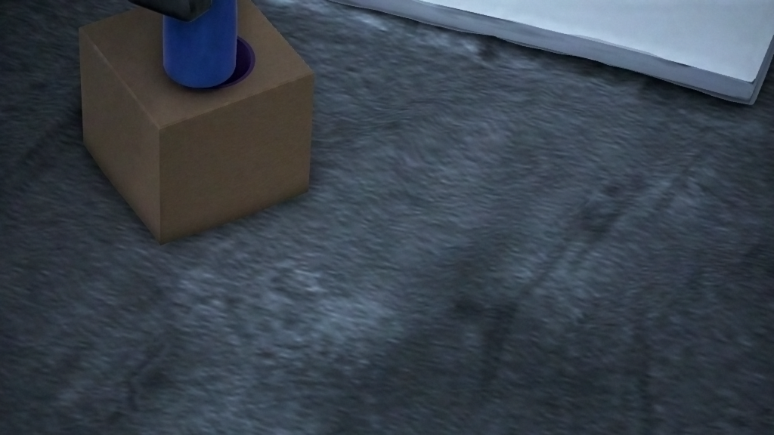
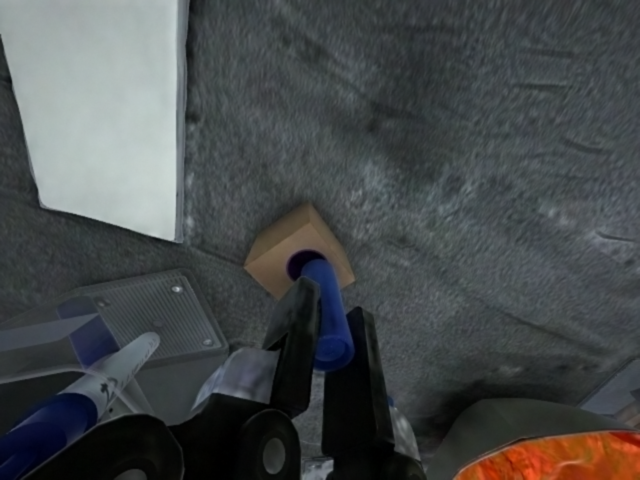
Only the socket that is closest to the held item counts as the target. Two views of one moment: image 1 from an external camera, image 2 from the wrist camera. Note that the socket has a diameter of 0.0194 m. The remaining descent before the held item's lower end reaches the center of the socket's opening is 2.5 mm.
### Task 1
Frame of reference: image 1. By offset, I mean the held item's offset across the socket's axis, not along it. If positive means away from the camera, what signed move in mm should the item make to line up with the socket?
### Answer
+4.7 mm

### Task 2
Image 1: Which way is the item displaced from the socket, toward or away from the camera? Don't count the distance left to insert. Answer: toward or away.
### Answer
toward

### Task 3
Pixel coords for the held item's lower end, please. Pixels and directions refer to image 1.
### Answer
(199, 63)

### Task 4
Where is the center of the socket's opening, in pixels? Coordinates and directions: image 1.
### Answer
(209, 58)

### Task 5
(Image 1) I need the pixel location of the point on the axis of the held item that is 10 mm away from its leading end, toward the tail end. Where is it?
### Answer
(200, 31)

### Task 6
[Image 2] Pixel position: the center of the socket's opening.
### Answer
(307, 268)

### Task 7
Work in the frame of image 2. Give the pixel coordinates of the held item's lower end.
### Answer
(317, 273)

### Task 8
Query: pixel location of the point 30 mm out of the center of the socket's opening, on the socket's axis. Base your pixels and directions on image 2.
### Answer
(309, 311)

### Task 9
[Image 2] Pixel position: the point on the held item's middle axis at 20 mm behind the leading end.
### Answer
(321, 300)

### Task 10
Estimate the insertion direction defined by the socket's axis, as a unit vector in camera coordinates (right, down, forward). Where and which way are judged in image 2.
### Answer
[-0.07, -0.42, 0.91]

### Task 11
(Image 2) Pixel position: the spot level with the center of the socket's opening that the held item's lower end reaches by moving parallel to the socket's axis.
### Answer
(317, 271)

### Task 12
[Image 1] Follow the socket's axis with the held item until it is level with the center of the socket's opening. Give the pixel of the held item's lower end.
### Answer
(199, 71)
